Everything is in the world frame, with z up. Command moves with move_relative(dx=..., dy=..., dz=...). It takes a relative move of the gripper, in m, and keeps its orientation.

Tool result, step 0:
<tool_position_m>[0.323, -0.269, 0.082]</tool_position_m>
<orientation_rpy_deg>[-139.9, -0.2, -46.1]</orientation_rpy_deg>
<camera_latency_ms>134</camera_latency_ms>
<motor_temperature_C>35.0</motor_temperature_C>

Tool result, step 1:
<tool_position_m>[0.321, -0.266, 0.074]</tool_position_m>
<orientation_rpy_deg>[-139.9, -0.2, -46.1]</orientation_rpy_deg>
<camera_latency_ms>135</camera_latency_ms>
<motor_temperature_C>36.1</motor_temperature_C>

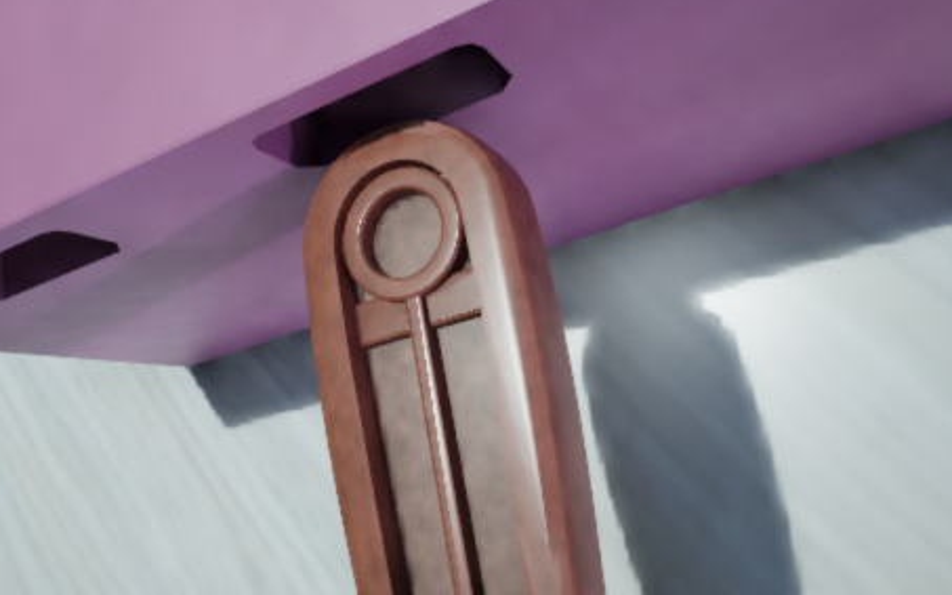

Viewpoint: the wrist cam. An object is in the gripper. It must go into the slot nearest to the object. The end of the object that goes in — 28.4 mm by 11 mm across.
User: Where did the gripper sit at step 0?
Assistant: [0.323, -0.269, 0.082]
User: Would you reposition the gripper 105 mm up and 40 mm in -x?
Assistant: move_relative(dx=-0.040, dy=0.000, dz=0.105)
